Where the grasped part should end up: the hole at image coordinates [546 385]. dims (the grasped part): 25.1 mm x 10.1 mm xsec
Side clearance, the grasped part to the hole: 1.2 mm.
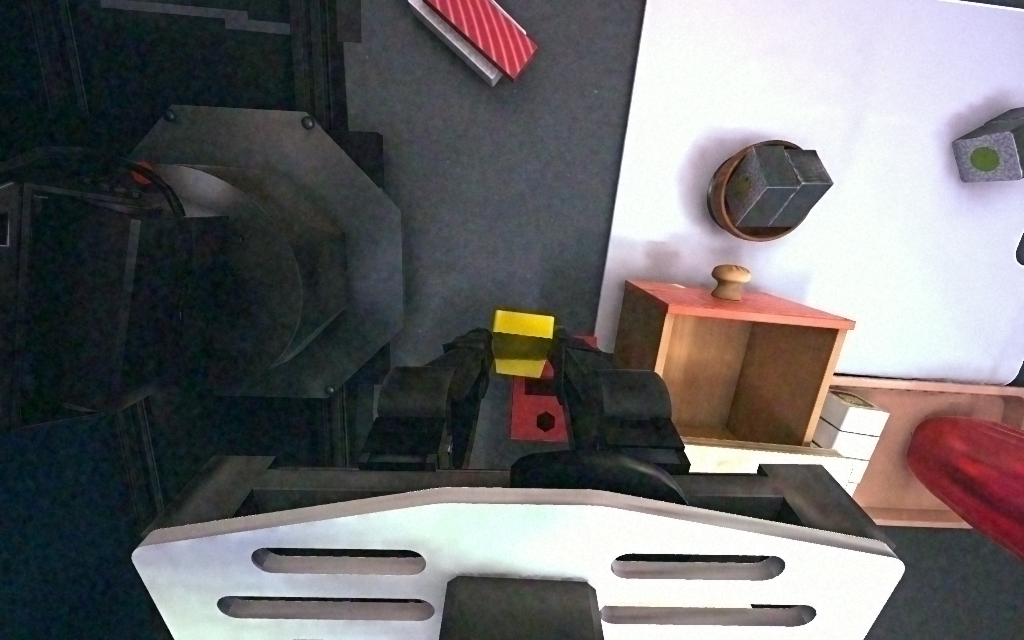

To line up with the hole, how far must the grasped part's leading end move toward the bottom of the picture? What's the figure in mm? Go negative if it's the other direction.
+7.3
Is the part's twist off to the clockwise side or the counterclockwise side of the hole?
clockwise
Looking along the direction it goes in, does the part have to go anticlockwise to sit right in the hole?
Yes
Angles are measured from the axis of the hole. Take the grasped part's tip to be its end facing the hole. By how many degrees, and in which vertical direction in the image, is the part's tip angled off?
3.6° down
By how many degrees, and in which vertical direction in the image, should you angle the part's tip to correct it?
3.6° up
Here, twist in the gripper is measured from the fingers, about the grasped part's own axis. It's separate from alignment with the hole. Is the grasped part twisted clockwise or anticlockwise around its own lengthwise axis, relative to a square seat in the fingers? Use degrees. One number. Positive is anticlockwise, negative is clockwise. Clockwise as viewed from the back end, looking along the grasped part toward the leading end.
-5.3
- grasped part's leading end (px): (518, 367)
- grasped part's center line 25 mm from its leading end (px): (520, 355)
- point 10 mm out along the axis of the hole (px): (548, 383)
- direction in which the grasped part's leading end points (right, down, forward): [-0.01, 0.34, 0.94]
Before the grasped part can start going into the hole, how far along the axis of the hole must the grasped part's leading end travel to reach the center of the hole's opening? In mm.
Hard to tell when looking along the axis: about 0 to 28 mm. A side view would settle it.
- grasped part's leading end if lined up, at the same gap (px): (550, 380)
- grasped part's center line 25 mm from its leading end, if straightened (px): (519, 358)
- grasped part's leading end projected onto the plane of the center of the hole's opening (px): (518, 374)
